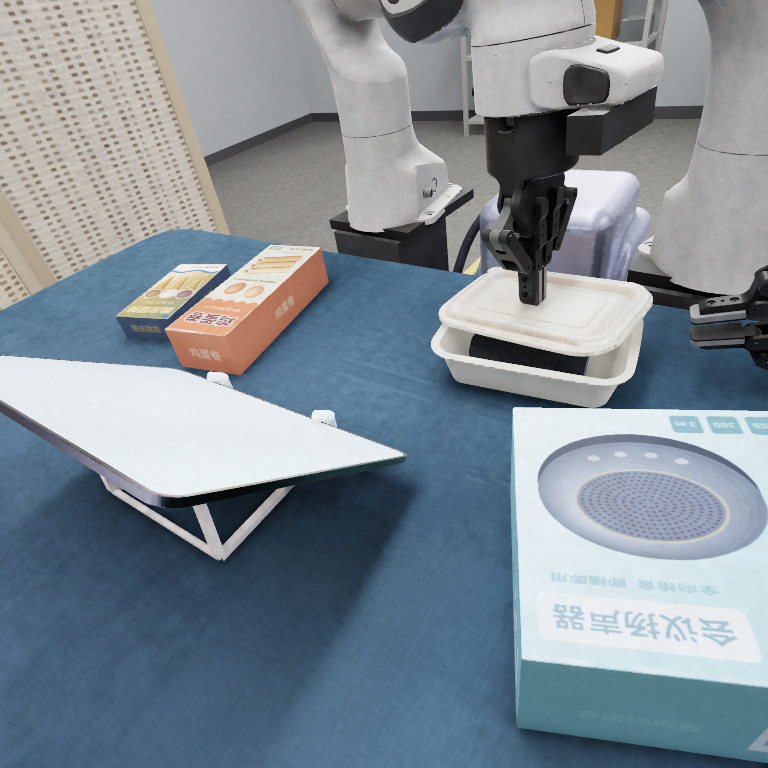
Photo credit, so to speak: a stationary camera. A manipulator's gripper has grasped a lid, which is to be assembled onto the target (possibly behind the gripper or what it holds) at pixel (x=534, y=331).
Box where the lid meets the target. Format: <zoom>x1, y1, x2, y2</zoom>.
<zoom>348, 80, 768, 500</zoom>
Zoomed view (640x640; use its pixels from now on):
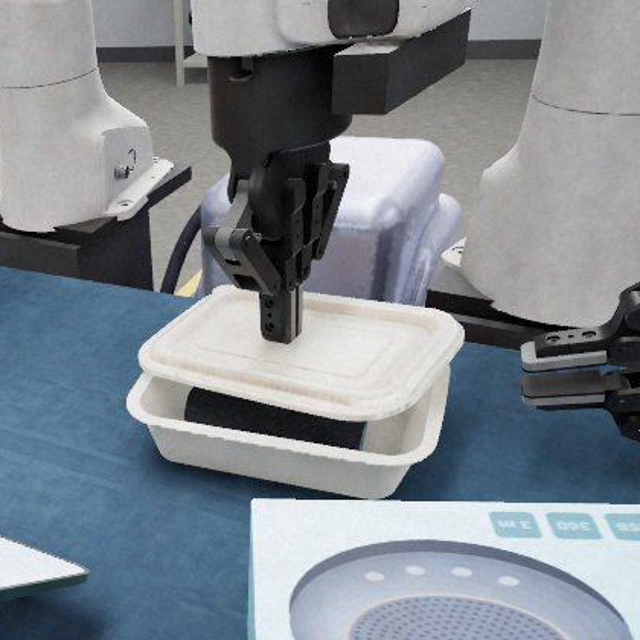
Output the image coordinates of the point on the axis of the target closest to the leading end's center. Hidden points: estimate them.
[285, 370]
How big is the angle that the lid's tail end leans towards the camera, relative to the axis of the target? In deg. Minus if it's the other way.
-2
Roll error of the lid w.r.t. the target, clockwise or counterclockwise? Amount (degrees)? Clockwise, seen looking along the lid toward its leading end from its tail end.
15 degrees clockwise
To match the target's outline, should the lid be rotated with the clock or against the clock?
against
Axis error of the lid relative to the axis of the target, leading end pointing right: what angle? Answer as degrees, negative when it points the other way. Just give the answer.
5
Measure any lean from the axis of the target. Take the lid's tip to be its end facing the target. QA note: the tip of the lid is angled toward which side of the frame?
Right
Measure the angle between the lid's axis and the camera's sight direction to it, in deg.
61
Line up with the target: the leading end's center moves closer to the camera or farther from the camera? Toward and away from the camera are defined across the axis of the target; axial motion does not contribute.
Closer
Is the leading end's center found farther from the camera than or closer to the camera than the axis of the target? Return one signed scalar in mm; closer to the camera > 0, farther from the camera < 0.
-28.6
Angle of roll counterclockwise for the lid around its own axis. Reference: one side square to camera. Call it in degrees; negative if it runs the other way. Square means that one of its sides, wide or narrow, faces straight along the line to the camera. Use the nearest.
-30
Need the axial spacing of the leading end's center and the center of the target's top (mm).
9.7
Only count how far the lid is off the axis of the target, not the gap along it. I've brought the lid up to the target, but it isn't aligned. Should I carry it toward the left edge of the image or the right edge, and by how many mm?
The left edge, 2.4 mm
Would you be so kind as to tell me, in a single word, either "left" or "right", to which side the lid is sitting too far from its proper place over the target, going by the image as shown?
right
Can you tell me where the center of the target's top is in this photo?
[284, 383]
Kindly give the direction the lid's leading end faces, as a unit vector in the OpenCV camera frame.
[0.21, 0.80, 0.57]
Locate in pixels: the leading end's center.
[290, 346]
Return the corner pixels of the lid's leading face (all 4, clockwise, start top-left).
[117, 368], [222, 287], [482, 322], [390, 433]
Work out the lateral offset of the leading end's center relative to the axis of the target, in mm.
28.7
